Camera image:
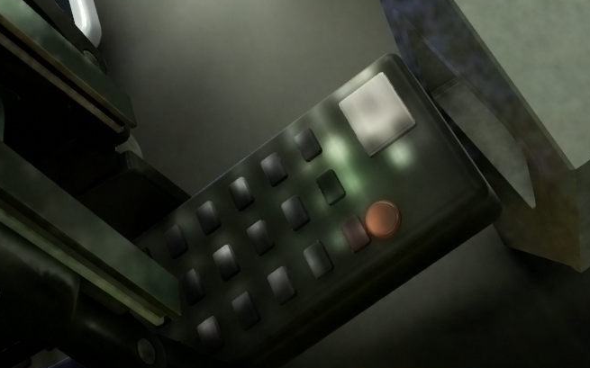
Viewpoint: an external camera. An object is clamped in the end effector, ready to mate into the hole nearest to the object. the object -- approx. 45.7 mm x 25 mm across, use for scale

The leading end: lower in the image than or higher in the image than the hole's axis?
Lower

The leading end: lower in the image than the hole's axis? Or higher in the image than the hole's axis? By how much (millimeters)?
1 mm lower

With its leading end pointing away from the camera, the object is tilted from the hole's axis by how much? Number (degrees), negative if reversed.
-14

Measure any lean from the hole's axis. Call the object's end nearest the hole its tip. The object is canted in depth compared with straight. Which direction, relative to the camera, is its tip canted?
Toward the camera

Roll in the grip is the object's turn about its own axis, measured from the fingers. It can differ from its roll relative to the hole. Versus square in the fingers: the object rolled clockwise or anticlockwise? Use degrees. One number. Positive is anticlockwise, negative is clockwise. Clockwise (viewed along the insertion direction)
-12

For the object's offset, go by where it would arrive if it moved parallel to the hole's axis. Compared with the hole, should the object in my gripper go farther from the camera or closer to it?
It should go closer to the camera.

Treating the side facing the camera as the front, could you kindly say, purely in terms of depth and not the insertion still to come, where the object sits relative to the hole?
Behind it

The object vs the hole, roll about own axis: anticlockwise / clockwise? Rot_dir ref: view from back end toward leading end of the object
Clockwise

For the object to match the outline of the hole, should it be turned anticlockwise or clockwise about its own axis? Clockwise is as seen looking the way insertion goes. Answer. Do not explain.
Anticlockwise

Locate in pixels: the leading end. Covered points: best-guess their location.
(451, 128)

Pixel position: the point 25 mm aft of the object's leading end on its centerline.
(369, 186)

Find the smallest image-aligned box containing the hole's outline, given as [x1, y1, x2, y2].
[405, 28, 534, 209]

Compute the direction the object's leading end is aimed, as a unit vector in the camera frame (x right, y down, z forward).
[0.81, -0.58, -0.08]

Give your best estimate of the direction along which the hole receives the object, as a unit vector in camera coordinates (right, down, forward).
[0.83, -0.53, 0.15]

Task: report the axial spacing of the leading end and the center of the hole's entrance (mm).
4

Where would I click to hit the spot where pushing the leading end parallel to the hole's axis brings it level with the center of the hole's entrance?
(463, 120)
